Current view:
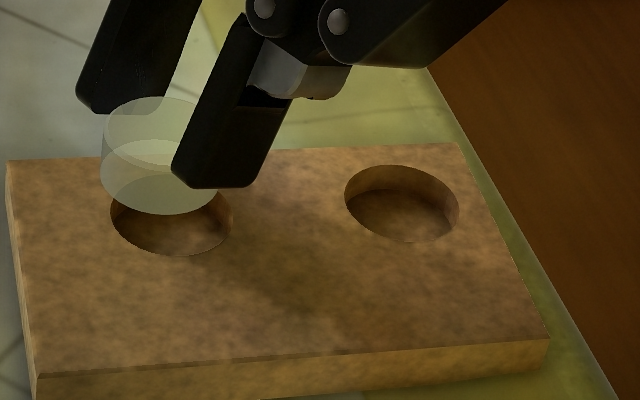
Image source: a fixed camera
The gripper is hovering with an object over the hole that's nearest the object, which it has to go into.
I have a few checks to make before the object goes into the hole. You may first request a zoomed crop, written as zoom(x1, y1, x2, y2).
zoom(50, 100, 320, 370)
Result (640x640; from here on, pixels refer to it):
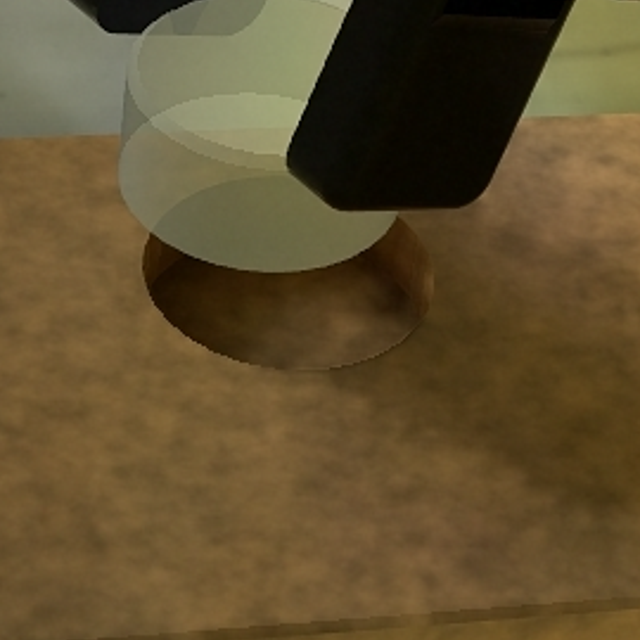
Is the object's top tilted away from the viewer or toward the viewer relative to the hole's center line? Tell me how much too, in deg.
1° away
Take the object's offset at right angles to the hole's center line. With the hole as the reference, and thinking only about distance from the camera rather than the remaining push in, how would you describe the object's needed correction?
Closer to the camera
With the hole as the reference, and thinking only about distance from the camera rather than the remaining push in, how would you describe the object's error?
Further from the camera than the target
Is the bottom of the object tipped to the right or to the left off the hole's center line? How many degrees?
0°
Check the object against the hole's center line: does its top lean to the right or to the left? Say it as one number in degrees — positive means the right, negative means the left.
0
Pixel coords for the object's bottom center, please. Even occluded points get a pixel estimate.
(260, 180)
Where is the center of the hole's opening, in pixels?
(289, 270)
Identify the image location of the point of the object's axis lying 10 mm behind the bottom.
(270, 96)
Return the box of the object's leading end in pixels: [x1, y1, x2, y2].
[117, 93, 401, 272]
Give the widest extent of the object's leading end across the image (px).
284
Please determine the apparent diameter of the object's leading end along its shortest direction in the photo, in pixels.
176
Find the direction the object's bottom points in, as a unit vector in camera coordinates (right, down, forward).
[-0.15, 0.77, 0.62]
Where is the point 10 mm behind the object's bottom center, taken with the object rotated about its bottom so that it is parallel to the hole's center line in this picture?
(269, 98)
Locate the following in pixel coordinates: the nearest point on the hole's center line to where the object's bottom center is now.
(294, 223)
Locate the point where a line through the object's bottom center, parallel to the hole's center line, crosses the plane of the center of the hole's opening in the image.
(255, 226)
